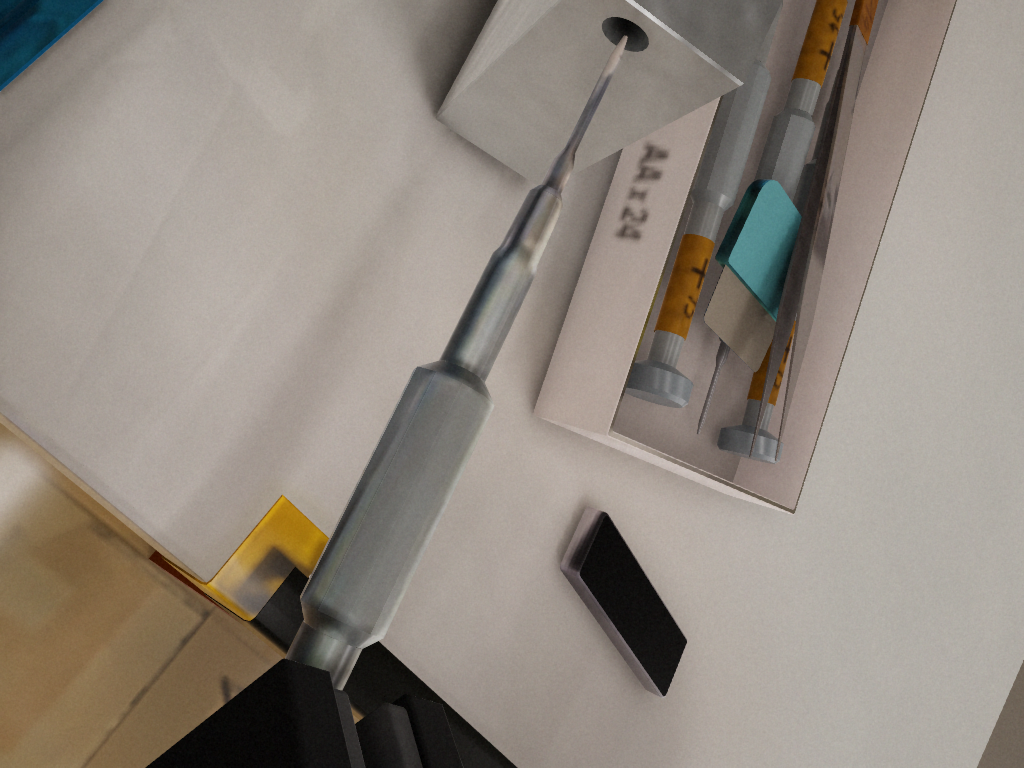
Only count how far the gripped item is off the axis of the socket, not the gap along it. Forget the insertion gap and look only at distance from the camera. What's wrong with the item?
Too close to the camera.
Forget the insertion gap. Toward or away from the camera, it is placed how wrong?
Too much toward the camera
